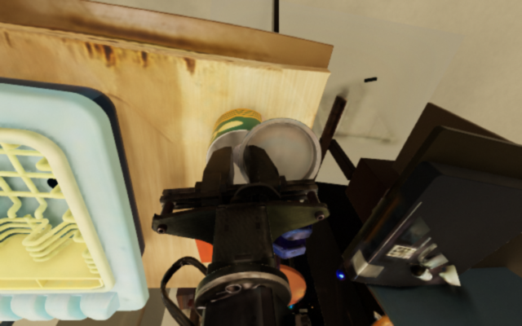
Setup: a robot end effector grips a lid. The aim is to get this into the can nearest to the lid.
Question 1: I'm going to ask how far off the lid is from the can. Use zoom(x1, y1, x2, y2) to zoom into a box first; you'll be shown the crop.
zoom(90, 20, 360, 290)
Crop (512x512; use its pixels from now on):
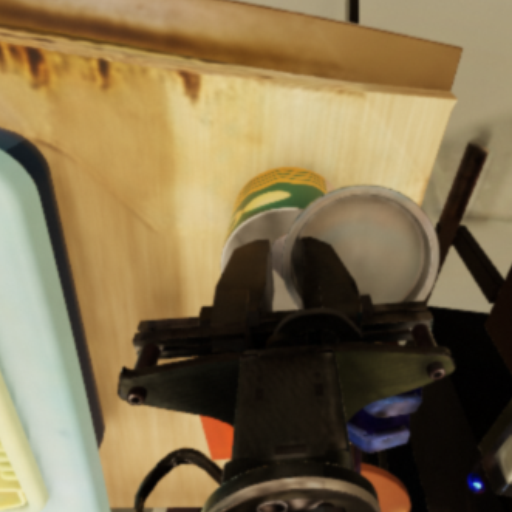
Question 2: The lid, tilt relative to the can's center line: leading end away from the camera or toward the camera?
away
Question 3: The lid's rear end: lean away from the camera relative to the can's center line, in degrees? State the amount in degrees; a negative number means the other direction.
-13
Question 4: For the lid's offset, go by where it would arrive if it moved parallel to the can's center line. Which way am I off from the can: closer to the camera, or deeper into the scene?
Closer to the camera.
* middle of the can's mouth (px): [290, 270]
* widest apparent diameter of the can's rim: 132 px
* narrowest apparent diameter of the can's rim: 109 px
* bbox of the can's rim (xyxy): [223, 210, 355, 320]
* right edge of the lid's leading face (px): [424, 249]
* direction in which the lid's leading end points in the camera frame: [-0.07, -0.35, 0.93]
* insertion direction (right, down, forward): [-0.07, -0.56, 0.83]
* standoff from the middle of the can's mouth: 10.7 mm
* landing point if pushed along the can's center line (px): [355, 245]
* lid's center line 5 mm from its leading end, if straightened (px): [360, 264]
